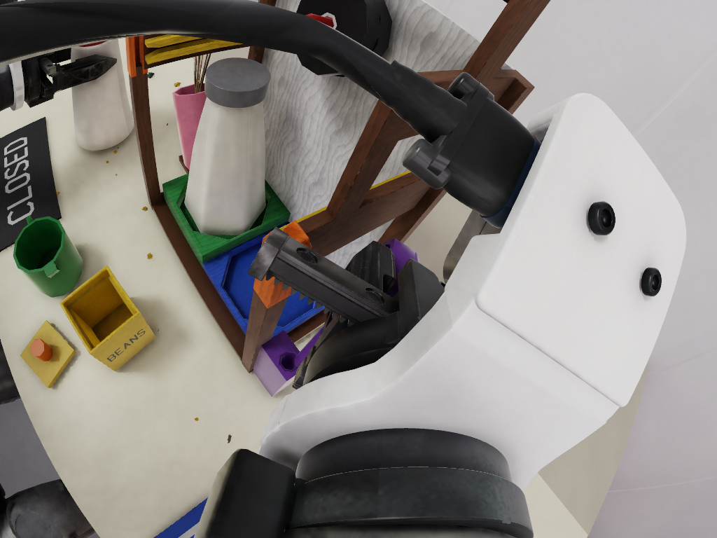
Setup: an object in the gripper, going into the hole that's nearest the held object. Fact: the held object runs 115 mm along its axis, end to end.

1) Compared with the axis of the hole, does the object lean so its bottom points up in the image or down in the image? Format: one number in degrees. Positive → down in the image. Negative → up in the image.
14
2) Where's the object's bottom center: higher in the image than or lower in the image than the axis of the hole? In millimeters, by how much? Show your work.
Bottom at [299, 363], hole at [289, 361]
Gap along the axis ≈ 2.8 mm
Pushed straight in, it lands at [298, 364]
Its miss has a component of 1.9 px down in the image
Scale that way ≈ 1.43 px/mm
Offset = 1.9 / 1.43 = 1.3 mm
Answer: lower, 1.3 mm
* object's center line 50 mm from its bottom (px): [334, 326]
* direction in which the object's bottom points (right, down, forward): [-0.51, 0.61, 0.60]
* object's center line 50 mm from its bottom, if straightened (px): [316, 343]
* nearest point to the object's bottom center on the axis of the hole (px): [290, 360]
